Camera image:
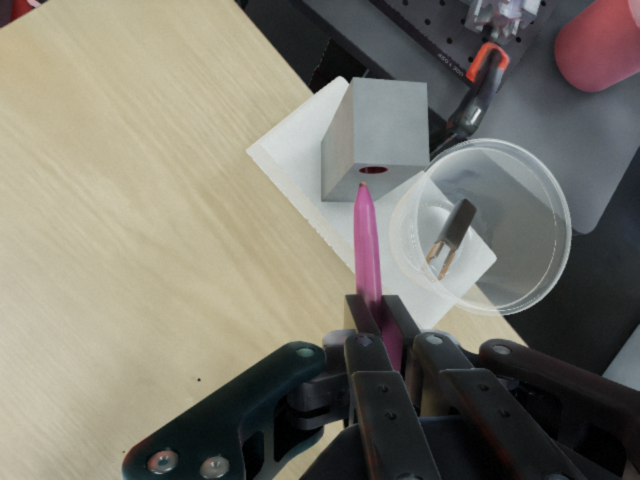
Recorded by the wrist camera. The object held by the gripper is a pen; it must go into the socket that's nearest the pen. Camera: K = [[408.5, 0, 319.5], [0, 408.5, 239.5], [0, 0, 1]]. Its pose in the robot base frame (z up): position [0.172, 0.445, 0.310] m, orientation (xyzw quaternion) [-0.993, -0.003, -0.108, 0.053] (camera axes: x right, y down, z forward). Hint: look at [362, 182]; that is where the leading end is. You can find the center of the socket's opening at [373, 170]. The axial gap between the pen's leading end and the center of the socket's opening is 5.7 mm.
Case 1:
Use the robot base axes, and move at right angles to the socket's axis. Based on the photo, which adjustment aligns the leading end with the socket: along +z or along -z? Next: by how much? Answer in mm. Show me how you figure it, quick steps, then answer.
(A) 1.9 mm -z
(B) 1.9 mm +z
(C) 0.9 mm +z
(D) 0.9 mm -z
Move right ≈ 5.1 mm, along [0.94, 0.00, 0.33]
Move to the far side ≈ -0.2 mm, along [0.33, 0.00, -0.94]
z: 5.1 × 0.33 + -0.2 × -0.94 = 1.9 mm
=> B
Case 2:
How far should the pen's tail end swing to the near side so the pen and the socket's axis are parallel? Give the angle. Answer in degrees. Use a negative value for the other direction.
-15
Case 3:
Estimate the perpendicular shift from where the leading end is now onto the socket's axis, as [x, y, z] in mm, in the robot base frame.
[4.8, 0.0, 1.9]
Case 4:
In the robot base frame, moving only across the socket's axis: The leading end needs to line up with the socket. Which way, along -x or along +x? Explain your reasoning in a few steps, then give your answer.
Move right ≈ 5.1 mm, along [0.94, 0.00, 0.33]
Move to the far side ≈ -0.2 mm, along [0.33, 0.00, -0.94]
x: 5.1 × 0.94 + -0.2 × 0.33 = 4.7 mm
=> +x
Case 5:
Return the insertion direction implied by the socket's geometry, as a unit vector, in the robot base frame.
[0.00, 1.00, 0.00]
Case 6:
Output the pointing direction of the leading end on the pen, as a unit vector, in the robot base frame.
[0.05, 0.97, -0.25]
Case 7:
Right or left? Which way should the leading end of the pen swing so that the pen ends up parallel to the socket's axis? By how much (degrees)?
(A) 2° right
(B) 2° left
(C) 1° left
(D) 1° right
A
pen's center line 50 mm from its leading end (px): [368, 285]
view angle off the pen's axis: 61°
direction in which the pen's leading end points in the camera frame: [-0.01, -0.93, 0.36]
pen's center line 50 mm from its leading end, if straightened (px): [364, 289]
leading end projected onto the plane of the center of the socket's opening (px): [362, 170]
